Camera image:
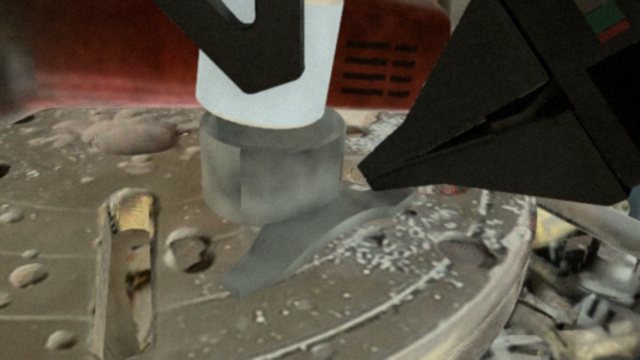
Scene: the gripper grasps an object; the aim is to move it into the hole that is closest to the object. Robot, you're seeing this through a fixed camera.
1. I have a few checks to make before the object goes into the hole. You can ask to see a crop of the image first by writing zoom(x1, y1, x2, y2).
zoom(120, 20, 400, 300)
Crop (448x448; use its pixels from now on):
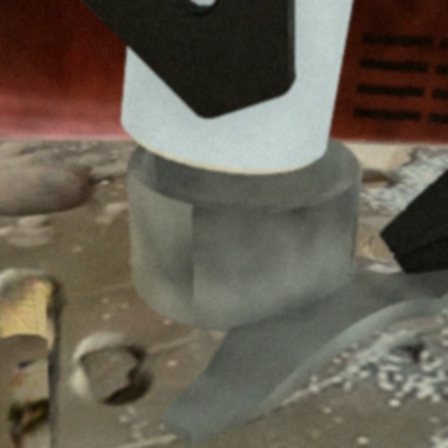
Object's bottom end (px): (224, 139)
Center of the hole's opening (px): (245, 161)
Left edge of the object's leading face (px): (121, 125)
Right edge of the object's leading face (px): (323, 153)
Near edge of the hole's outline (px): (246, 205)
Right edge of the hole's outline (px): (347, 163)
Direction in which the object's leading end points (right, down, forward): [-0.17, 0.90, 0.41]
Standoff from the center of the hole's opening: 3.6 mm
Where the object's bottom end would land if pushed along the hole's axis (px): (223, 159)
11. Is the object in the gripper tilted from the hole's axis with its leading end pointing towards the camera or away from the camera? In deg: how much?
Towards, 3°
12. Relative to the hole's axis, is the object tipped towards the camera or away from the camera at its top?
Away
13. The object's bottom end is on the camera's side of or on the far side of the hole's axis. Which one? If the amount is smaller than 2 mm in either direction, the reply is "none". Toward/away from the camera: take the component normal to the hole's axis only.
none
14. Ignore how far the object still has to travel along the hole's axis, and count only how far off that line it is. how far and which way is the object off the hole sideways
3.7 mm left
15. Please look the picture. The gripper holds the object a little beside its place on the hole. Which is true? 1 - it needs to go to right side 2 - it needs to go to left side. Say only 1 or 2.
1
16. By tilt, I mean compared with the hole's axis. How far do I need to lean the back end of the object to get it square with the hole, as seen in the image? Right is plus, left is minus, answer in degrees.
-7°
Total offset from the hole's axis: 3.7 mm
